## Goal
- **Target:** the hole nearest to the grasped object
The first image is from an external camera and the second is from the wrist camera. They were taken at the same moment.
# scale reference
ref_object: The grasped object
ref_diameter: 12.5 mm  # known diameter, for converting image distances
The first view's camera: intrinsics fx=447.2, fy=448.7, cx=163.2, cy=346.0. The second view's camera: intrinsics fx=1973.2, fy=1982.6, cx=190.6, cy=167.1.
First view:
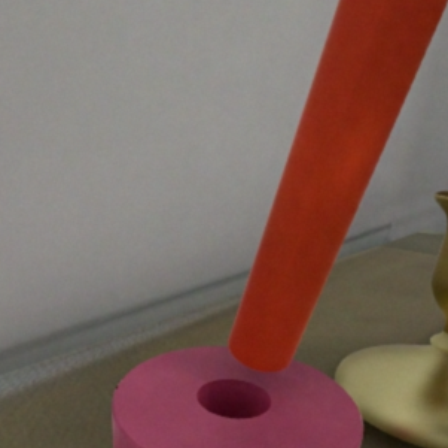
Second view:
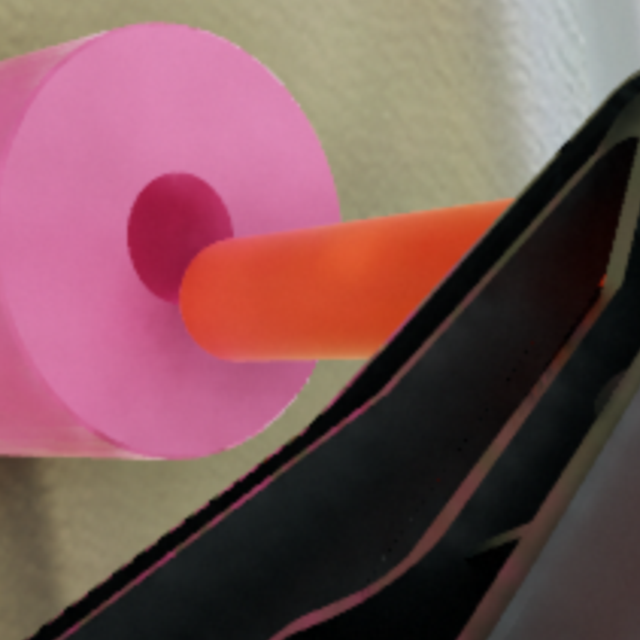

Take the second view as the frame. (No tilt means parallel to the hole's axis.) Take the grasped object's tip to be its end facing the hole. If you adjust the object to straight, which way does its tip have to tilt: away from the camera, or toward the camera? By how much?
Toward the camera, 14 degrees

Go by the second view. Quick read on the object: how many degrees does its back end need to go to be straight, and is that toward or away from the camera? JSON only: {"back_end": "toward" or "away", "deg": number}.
{"back_end": "away", "deg": 14}

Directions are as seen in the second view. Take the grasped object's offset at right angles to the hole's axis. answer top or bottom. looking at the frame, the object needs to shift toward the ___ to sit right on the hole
top

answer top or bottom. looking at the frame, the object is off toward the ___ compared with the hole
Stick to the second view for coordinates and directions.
bottom
